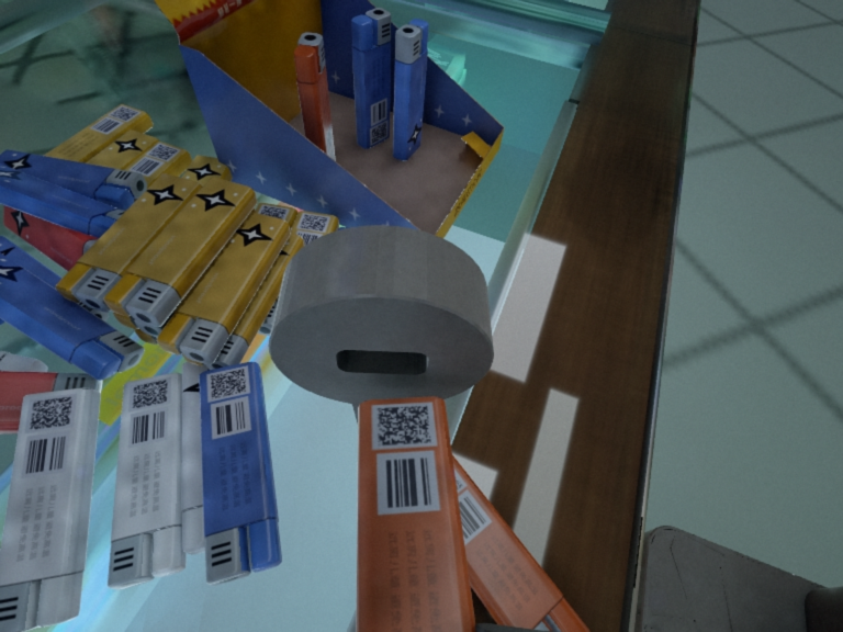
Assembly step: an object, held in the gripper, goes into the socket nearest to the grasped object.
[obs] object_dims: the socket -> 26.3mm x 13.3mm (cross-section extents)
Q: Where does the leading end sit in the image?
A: [401, 408]
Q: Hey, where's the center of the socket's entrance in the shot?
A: [382, 362]
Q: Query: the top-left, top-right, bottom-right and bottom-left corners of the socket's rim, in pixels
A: [334, 349], [430, 353], [425, 375], [338, 371]
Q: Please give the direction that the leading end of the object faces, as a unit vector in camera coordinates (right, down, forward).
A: [-0.08, -0.73, 0.68]
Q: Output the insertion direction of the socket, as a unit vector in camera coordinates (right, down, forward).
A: [0.00, -0.82, 0.57]
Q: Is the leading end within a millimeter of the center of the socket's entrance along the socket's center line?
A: no
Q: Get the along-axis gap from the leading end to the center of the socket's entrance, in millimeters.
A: 10 mm
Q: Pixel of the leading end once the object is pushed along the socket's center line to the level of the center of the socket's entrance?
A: [402, 377]
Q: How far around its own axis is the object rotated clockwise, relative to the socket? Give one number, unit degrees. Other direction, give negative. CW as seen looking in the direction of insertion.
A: -2
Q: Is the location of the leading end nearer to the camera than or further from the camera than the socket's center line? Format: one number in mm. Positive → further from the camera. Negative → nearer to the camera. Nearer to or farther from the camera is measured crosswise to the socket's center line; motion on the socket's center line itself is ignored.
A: 8
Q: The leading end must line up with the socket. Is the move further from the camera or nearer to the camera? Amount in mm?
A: nearer, 8 mm
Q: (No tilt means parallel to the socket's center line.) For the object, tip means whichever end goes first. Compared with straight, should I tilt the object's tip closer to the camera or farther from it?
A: Closer to the camera.
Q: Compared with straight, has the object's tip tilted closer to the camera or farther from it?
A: Farther from the camera.
